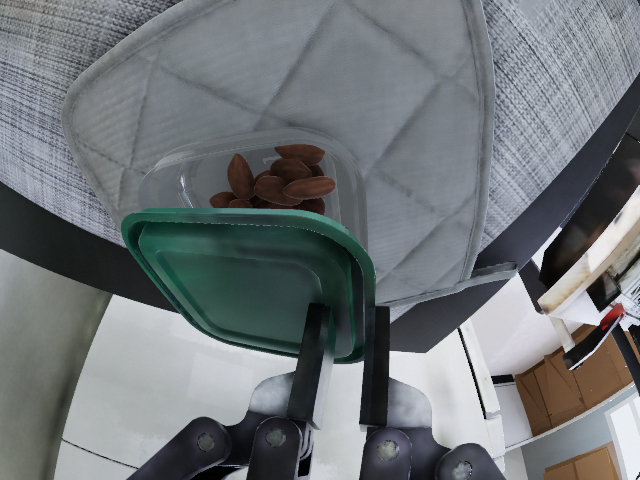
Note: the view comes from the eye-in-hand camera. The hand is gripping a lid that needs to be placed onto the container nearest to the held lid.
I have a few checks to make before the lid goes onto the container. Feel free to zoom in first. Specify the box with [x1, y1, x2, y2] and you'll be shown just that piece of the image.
[40, 30, 420, 410]
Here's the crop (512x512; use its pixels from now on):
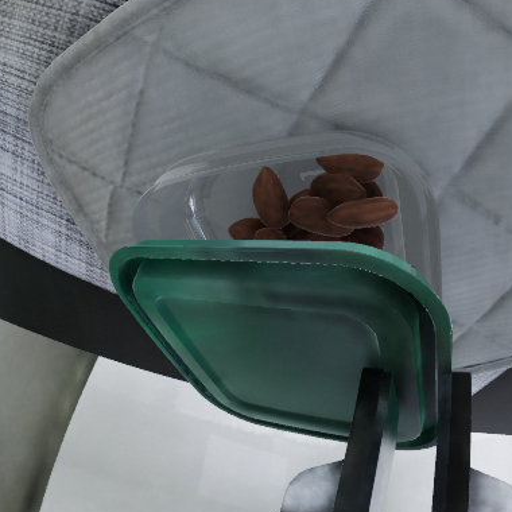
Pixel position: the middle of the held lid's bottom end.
[287, 356]
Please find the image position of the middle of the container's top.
[295, 300]
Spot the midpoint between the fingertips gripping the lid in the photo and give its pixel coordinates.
[418, 387]
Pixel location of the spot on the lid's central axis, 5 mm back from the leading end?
[281, 371]
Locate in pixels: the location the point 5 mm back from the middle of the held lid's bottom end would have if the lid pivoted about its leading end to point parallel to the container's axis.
[285, 370]
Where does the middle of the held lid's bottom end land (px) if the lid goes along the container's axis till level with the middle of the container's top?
[293, 319]
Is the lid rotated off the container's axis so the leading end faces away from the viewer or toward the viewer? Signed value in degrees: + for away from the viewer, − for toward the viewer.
-8
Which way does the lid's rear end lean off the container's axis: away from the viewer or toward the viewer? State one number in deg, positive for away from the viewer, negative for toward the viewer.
8
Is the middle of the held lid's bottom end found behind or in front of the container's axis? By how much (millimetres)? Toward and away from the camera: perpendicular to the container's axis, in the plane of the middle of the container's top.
behind, 8.5 mm
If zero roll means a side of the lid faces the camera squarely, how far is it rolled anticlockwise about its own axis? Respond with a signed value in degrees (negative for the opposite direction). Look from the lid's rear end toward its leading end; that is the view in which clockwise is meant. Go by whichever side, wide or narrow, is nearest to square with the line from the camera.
29
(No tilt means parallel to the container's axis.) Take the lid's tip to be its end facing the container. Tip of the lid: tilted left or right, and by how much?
Right by 12°
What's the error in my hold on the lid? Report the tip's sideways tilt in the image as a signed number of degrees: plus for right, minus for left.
12°
